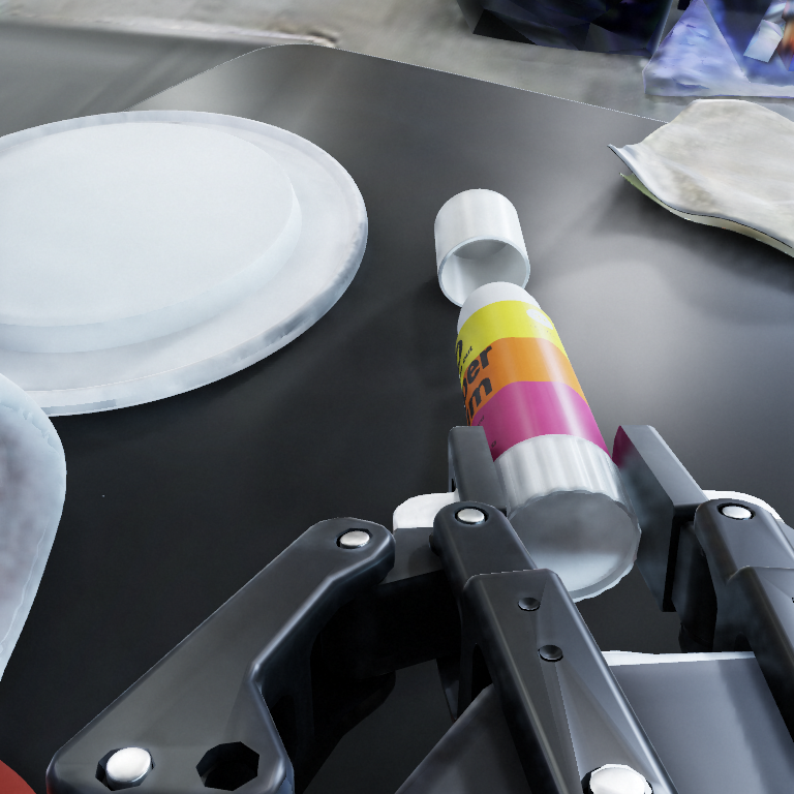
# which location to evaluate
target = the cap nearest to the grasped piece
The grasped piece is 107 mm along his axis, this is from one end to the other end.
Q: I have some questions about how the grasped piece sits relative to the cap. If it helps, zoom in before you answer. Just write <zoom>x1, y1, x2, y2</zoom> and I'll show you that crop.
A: <zoom>260, 120, 750, 610</zoom>
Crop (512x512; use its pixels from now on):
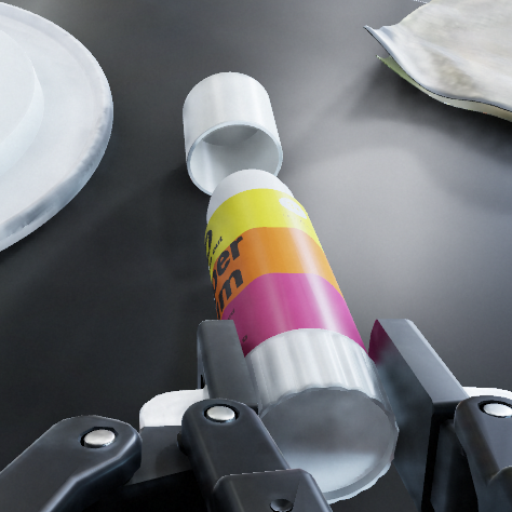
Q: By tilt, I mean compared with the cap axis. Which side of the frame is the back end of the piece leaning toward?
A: Right
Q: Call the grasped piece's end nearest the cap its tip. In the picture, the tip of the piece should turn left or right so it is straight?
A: right
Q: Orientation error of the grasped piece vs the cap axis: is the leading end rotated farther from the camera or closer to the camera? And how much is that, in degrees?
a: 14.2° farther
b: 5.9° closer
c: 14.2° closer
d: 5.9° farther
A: a
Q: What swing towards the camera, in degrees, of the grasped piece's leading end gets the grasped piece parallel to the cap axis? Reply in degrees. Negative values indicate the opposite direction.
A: 14.2
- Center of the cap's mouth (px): (234, 161)
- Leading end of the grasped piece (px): (248, 206)
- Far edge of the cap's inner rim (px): (240, 196)
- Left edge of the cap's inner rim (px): (190, 170)
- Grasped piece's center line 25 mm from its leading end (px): (260, 244)
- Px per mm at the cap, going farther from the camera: 2.6
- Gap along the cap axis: 23 mm
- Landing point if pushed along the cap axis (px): (240, 160)
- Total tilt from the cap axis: 14.5°
